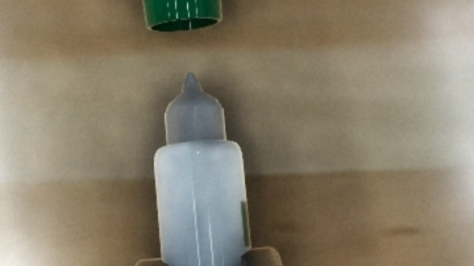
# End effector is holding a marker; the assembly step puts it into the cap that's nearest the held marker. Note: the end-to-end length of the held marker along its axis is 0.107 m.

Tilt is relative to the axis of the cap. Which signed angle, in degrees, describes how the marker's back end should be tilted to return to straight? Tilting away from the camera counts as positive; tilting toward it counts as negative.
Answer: +7°
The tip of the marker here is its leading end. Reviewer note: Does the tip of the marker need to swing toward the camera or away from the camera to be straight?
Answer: The tip needs to swing 7° toward the camera.
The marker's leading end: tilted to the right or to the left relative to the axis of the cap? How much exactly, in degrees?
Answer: 1° right
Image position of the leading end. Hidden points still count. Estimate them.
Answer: [190, 72]
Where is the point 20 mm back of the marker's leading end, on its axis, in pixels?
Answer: [199, 170]
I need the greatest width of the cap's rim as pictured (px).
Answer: 68
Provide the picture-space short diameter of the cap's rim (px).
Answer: 11
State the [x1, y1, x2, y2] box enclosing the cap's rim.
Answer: [150, 18, 218, 31]
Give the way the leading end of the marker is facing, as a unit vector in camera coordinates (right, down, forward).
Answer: [-0.08, -0.98, 0.16]
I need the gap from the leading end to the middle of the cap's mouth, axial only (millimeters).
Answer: 9.6
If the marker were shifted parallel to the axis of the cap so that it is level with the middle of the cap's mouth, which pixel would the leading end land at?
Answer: [185, 26]
